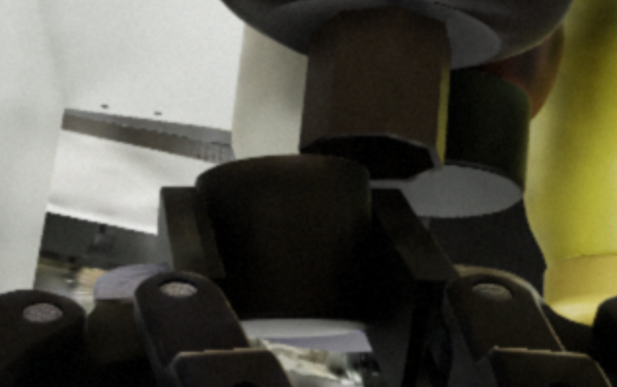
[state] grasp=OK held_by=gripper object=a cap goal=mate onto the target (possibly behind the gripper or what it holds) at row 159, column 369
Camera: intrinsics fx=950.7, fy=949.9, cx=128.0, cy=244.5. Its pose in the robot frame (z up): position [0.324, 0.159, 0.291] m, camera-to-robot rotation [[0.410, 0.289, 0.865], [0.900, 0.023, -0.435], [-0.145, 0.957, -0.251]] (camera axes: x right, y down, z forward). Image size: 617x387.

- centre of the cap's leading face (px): (280, 178)
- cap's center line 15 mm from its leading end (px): (283, 262)
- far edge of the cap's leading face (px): (281, 199)
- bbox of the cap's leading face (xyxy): [194, 153, 369, 199]
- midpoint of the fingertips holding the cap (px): (272, 237)
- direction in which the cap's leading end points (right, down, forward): [0.01, -0.98, 0.20]

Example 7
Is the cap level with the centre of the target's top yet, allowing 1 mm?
no
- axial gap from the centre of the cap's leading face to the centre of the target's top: 6 mm
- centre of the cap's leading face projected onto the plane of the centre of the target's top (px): (284, 147)

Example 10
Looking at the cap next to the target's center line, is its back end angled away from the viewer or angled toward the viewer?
away

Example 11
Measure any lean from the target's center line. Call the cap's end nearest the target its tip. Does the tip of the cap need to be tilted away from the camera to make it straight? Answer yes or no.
yes

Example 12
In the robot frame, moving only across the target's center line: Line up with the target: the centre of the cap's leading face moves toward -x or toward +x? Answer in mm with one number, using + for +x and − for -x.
6

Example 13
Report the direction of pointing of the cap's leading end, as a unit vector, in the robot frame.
[-0.11, -0.10, -0.99]

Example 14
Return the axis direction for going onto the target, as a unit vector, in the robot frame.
[0.00, 0.00, -1.00]

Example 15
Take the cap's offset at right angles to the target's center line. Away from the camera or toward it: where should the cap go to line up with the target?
Away from it

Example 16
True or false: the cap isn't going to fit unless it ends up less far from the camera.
False
